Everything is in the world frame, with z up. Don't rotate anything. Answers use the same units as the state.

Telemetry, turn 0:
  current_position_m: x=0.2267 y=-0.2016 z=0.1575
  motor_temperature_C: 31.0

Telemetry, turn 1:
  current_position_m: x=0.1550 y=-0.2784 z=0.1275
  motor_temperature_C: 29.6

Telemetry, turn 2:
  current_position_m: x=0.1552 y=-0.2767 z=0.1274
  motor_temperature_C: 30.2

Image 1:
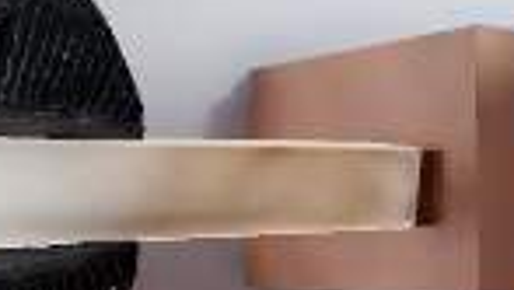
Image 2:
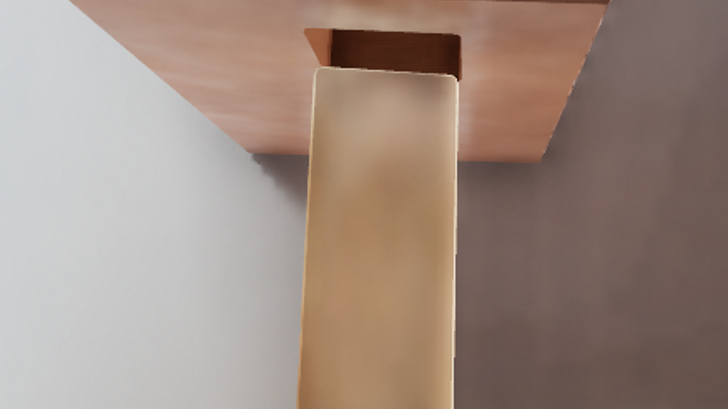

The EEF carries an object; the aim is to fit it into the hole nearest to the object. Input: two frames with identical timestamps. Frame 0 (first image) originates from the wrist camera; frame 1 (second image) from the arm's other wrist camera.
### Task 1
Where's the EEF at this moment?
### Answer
x=0.1552 y=-0.2767 z=0.1274

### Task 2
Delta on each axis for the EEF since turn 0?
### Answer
x=-0.0715 y=-0.0751 z=-0.0301

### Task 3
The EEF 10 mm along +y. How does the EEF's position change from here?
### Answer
x=0.0000 y=0.0100 z=0.0000
